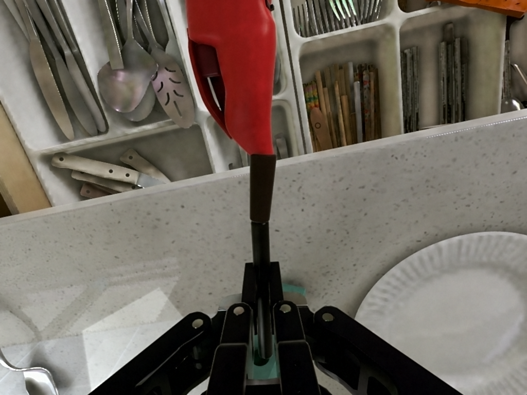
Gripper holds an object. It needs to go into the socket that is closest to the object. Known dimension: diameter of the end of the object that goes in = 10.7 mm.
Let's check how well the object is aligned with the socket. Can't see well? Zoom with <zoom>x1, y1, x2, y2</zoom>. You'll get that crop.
<zoom>210, 295, 310, 395</zoom>
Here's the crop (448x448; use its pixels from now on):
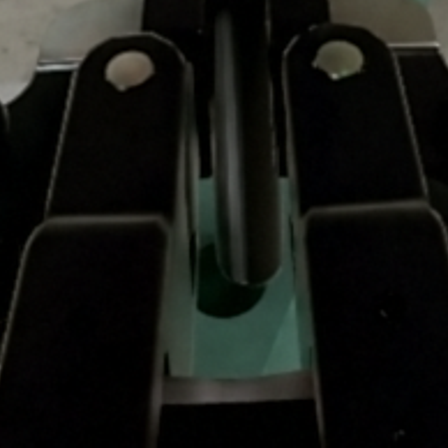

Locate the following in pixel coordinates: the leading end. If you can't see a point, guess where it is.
[251, 262]

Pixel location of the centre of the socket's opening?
[225, 278]

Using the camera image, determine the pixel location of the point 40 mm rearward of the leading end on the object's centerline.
[240, 54]

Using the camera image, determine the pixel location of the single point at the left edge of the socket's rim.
[182, 280]

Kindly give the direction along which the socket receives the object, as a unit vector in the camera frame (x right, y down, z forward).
[0.03, 0.95, 0.30]

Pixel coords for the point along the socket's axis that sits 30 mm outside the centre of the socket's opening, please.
[217, 125]

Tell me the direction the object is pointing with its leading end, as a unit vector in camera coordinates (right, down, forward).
[0.04, 0.95, 0.31]

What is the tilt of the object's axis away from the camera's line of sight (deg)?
40°

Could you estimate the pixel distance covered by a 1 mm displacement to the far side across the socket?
5.8

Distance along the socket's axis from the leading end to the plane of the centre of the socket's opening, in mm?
3 mm

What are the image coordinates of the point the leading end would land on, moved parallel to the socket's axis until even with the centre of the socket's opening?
[251, 275]

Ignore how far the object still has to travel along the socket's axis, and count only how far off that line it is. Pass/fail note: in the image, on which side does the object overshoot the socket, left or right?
Right

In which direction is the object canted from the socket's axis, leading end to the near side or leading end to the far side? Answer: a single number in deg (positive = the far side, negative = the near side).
0
